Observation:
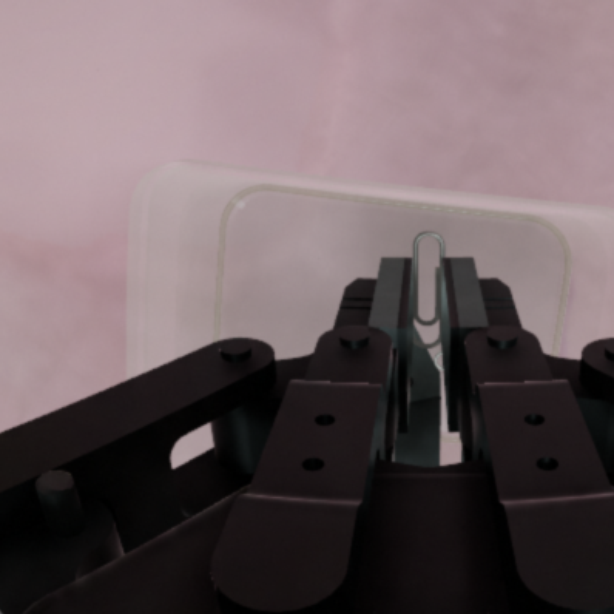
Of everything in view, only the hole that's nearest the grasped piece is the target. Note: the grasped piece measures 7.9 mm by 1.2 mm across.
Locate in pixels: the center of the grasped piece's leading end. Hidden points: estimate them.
(426,348)
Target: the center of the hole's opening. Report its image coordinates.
(383,381)
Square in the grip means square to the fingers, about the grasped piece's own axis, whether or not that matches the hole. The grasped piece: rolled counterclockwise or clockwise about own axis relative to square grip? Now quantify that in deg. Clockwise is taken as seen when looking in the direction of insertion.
clockwise, 6°
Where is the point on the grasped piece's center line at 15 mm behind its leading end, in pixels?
(426,288)
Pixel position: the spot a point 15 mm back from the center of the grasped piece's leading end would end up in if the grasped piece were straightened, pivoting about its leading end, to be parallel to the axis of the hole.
(427,285)
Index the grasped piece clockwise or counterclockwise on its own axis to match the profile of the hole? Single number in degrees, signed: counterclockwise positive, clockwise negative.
5
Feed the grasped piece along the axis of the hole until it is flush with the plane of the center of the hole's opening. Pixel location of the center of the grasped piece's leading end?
(426,381)
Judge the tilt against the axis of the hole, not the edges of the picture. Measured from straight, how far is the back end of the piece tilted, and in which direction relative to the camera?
7°, toward the camera
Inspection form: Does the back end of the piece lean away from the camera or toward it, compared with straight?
The back end leans 7° toward the camera.
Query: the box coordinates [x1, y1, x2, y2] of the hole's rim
[352, 375, 413, 388]
